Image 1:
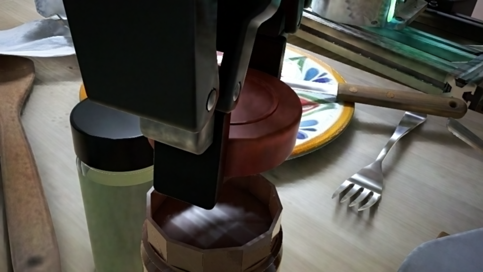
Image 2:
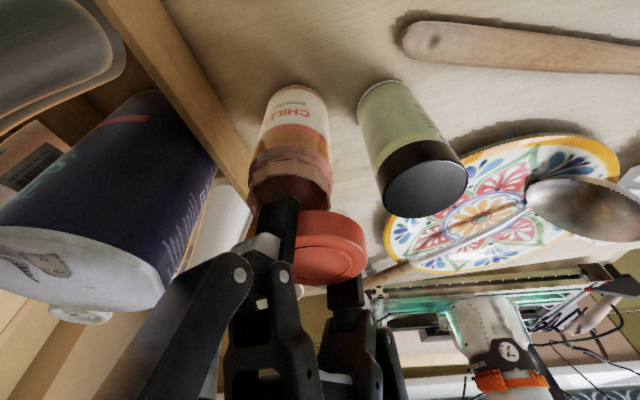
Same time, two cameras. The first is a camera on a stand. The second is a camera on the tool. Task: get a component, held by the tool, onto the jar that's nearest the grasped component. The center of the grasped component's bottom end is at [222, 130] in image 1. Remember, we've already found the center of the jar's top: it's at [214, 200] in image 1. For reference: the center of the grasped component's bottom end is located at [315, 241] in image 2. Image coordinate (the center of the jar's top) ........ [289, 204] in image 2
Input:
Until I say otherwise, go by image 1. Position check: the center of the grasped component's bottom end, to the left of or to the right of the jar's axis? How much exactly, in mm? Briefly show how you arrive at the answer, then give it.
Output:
Leading end at [222, 130], jar at [214, 200]
Gap along the axis ≈ 18.1 mm
Pushed straight on, it lands at [220, 168]
Its miss has a component of 4.9 px right
Scale that way ≈ 2.66 px/mm
Offset = 4.9 / 2.66 = 1.8 mm
Answer: right, 1.8 mm
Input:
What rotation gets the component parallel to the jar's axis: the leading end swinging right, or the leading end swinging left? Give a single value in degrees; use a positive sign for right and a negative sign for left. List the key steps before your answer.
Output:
Leading end at [222, 130]
10 mm back along its center line: [224, 107]
If it were straight, that would be at [223, 106]
The difference has a component of 1.0 px right
At about 2.78 px/mm, that's 1.0 / 2.78 = 0.4 mm
Its tail end leans asin(0.4 / 10) = 2° that way, so its leading end points left
Answer: 2
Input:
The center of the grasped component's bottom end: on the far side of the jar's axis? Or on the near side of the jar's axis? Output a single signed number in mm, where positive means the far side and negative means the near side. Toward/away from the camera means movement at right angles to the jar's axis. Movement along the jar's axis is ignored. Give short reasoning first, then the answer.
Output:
Image 1: leading end at [222, 130], jar at [214, 200]
Image 2: leading end at [315, 241], jar at [289, 204]
Let g be the gap along the axis, d the offset away from image 1's camera, and s the offset to the right in image 1
s ≈ 1.9 mm
In image 1 it looks 26.1 mm out along the axis: 0.74 g + 0.67 d - 0.01 s = 26.1
In image 2 it looks 16.6 mm across the axis (right is positive): 0.91 d - 0.4 s = 16.6
Solving: g = 18.0 mm, d = 19.1 mm
Answer: 19.1
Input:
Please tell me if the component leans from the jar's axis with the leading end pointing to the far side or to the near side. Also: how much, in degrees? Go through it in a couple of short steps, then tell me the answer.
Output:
Leading end at [222, 130]
10 mm back along its center line: [224, 107]
If it were straight, that would be at [223, 106]
The difference has a component of 0.2 px to the near side
At about 1.38 px/mm, that's 0.2 / 1.38 = 0.1 mm
Its tail end leans asin(0.1 / 10) = 1° that way, so its leading end points to the far side
Answer: far side, 1 degree
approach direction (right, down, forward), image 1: [-0.06, 0.83, 0.55]
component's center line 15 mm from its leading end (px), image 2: [315, 265]
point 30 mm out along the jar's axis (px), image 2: [285, 248]
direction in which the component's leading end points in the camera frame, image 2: [0.00, -0.74, 0.68]
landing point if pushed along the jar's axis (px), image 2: [315, 216]
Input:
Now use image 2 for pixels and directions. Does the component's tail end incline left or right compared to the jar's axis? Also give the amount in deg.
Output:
left, 2 degrees
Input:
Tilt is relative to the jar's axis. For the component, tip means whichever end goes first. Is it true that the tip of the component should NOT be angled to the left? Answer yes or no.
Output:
no
